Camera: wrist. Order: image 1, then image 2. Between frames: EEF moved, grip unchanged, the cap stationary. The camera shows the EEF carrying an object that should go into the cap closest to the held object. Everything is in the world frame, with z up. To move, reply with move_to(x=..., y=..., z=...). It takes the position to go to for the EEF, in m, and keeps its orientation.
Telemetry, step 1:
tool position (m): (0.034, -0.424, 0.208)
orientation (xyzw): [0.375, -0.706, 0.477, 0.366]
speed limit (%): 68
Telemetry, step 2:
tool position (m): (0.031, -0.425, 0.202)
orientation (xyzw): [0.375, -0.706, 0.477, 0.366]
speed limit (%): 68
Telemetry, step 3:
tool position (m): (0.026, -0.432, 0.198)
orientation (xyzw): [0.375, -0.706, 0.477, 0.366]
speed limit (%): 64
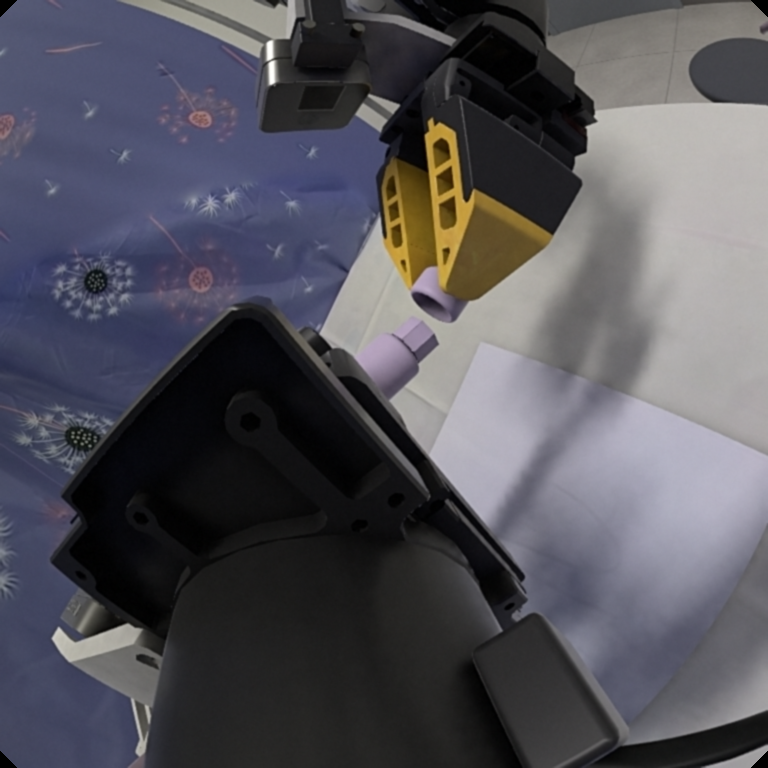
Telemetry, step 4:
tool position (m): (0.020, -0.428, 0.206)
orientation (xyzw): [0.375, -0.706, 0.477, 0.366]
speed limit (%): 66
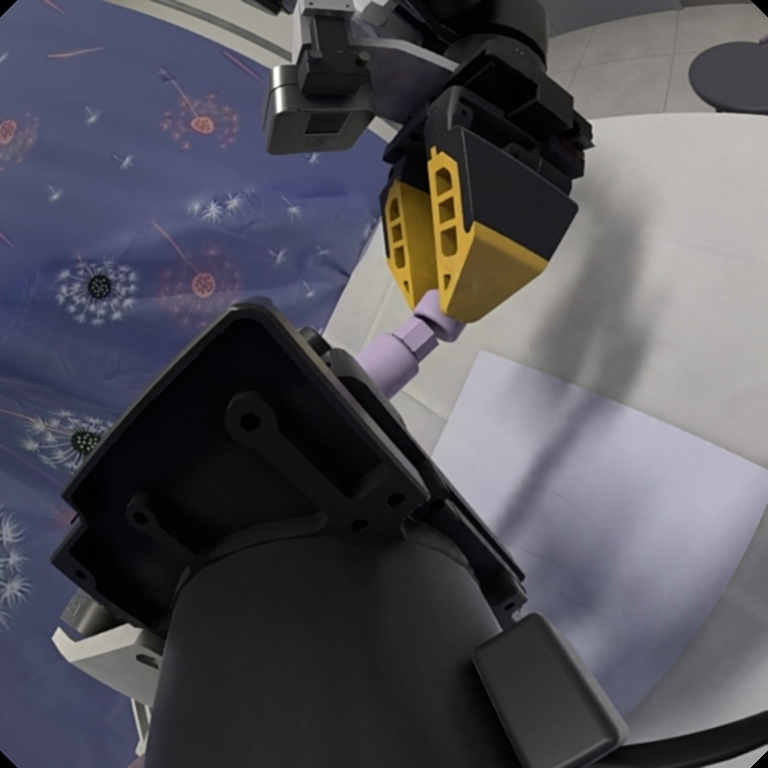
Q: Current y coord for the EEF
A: -0.428

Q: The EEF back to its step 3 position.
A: move_to(x=0.026, y=-0.432, z=0.198)

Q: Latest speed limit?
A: 66%
